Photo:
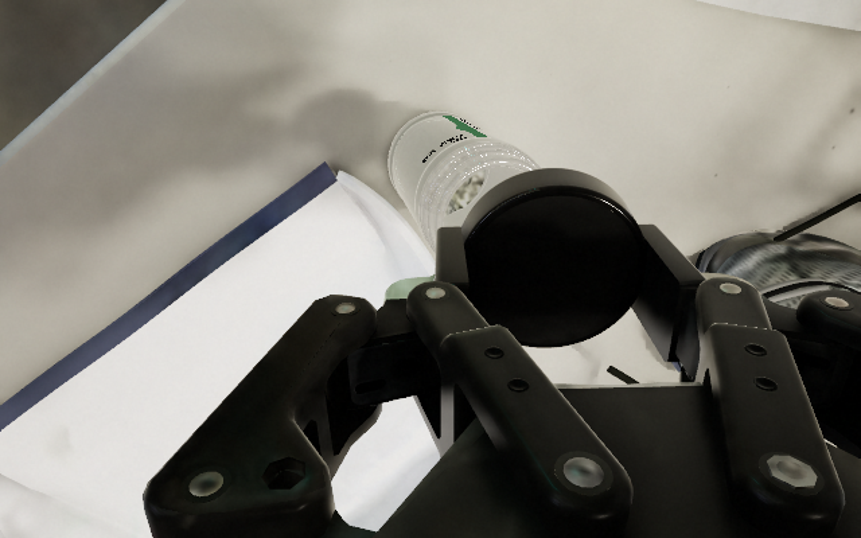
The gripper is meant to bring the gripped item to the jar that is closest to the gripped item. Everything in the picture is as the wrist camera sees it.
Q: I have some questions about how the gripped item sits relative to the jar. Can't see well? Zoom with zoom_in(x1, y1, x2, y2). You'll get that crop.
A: zoom_in(380, 140, 670, 430)
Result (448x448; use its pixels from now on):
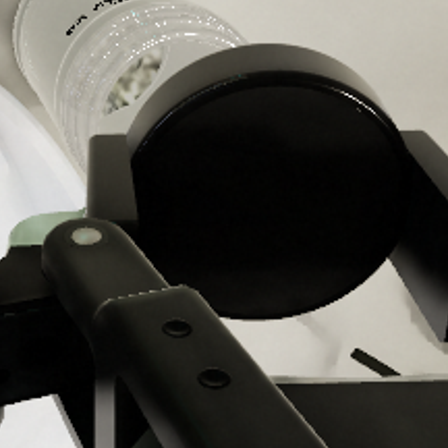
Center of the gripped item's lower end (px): (255, 171)
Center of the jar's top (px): (184, 127)
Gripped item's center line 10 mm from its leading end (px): (263, 199)
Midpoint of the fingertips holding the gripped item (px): (249, 175)
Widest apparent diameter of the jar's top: 202 px
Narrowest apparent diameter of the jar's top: 181 px
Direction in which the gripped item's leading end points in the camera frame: [0.03, -0.51, 0.86]
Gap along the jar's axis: 32 mm
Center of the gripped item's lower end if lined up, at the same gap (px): (236, 179)
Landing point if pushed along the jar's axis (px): (200, 121)
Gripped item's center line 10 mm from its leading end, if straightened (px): (277, 191)

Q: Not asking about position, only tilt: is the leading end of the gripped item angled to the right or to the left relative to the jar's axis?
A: Right

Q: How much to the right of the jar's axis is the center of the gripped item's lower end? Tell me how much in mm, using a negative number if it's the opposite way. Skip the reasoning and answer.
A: +4

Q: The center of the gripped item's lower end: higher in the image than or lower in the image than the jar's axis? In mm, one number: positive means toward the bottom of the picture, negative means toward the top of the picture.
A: -1

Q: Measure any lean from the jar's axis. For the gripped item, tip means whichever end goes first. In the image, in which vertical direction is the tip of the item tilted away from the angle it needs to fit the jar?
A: Up
